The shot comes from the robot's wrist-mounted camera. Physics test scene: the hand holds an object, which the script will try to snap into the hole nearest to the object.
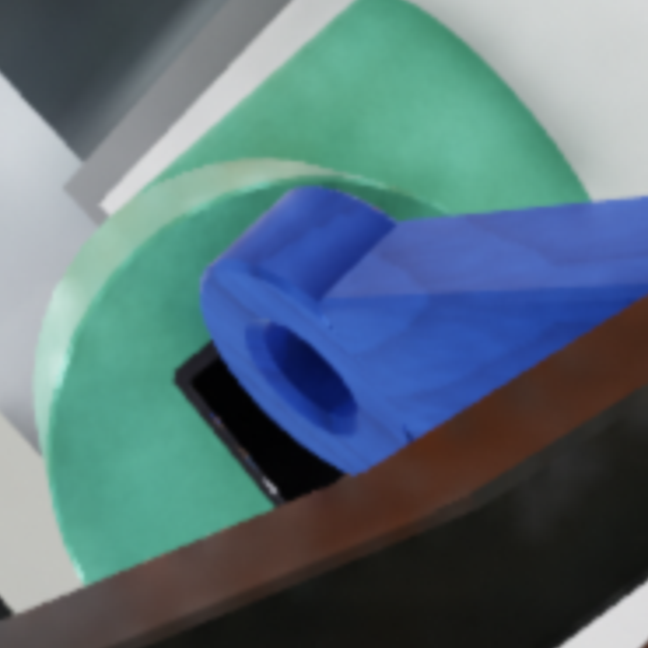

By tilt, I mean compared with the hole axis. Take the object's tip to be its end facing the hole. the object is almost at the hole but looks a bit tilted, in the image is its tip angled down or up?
its tip is angled down.
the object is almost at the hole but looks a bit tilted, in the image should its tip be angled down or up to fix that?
its tip should be angled up.
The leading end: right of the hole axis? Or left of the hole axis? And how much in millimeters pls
Left, 4.5 mm
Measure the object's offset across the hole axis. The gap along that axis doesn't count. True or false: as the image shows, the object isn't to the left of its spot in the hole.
False
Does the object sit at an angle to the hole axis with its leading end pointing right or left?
Left
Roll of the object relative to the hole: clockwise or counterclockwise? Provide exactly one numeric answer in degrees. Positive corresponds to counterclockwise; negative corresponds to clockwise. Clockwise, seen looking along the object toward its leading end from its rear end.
-1
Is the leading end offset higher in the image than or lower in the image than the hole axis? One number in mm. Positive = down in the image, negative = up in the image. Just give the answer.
-9.9
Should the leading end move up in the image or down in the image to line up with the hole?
Down
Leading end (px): [273, 336]
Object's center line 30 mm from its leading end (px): [492, 333]
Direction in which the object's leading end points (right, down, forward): [-0.48, 0.06, 0.87]
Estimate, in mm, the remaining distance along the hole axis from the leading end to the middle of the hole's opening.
Can't tell exactly when looking along the axis: about 0 to 16 mm. A side view would help.
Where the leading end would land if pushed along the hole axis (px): [266, 330]
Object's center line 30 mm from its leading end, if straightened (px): [338, 392]
